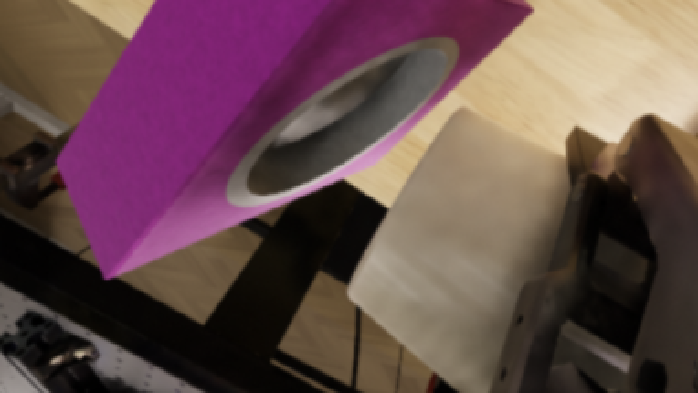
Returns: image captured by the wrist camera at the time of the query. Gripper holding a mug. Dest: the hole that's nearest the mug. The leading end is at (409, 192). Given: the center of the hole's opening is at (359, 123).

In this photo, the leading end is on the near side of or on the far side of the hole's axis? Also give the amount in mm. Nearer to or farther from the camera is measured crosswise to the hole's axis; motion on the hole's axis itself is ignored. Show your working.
Leading end at (409, 192), hole at (359, 123)
Gap along the axis ≈ 26.7 mm
Pushed straight in, it lands at (365, 129)
Its miss has a component of 8.5 px to the far side
Scale that way ≈ 0.79 px/mm
Offset = 8.5 / 0.79 = 10.8 mm
Final answer: far side, 10.8 mm
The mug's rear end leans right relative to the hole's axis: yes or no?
yes
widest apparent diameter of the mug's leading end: 222 px
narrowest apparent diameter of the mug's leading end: 15 px
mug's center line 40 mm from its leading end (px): (513, 259)
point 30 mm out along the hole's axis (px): (411, 199)
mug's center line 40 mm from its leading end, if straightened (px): (484, 300)
